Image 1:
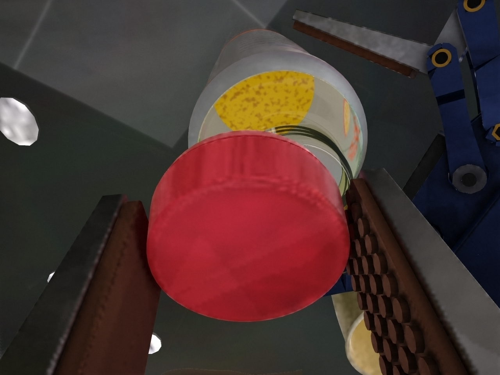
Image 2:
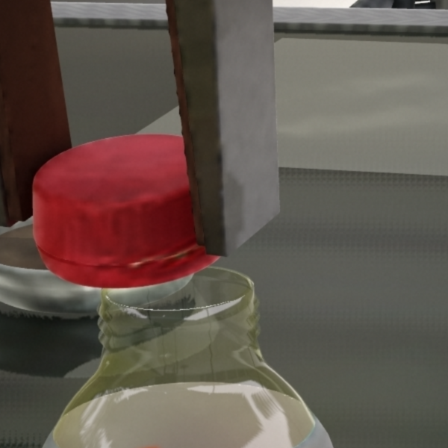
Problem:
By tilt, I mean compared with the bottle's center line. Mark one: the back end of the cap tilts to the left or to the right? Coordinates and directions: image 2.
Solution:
left
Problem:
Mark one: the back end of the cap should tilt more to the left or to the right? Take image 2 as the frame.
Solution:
right
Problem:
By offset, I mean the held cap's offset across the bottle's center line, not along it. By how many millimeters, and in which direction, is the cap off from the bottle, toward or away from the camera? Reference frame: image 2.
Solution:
8.5 mm away from the camera
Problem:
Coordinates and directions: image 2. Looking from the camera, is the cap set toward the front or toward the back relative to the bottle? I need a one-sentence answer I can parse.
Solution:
It is set toward the back.
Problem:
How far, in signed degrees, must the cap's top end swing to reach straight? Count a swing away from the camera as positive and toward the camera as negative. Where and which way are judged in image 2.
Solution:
+7°
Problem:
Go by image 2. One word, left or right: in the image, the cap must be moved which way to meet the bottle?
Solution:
right
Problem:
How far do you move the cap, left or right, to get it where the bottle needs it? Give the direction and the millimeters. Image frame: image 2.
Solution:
7.2 mm right
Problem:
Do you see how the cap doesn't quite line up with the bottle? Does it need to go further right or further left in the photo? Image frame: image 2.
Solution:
It needs to go further right.
